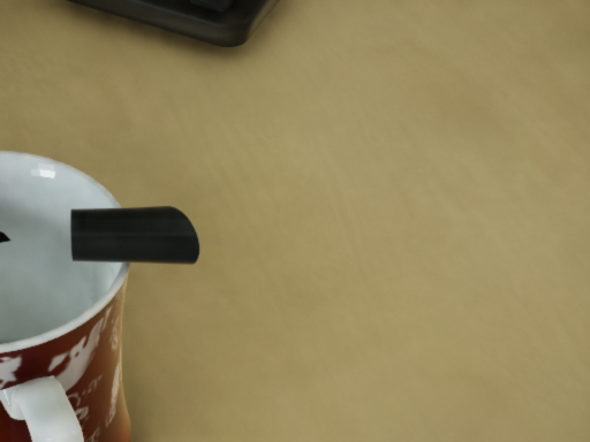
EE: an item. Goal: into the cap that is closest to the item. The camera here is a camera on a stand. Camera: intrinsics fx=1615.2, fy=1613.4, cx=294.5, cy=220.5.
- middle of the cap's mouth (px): [71, 235]
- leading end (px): [11, 240]
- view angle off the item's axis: 81.9°
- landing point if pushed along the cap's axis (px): [72, 239]
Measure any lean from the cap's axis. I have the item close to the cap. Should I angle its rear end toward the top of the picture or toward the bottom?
Bottom
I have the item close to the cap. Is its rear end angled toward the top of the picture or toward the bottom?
Top
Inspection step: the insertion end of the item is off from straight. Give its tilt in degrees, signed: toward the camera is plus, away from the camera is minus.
-12.4°
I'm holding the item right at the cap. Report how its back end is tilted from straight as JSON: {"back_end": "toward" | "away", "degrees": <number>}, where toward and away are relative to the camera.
{"back_end": "toward", "degrees": 12.4}
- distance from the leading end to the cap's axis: 5.7 mm
